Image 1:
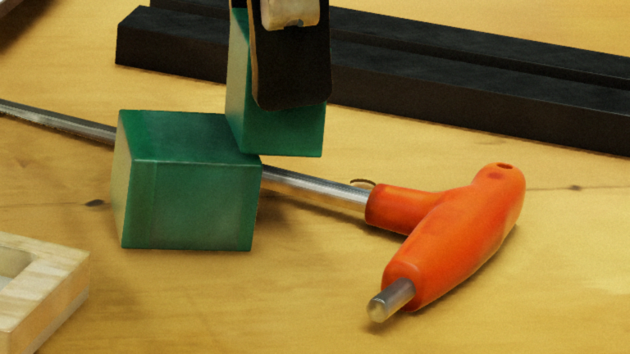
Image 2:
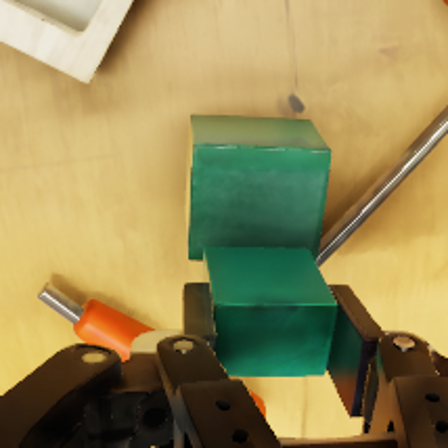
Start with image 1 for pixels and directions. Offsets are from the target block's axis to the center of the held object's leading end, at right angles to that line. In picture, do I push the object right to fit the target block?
No

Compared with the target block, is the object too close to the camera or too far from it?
Too far

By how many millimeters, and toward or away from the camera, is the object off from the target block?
5.0 mm away from the camera.
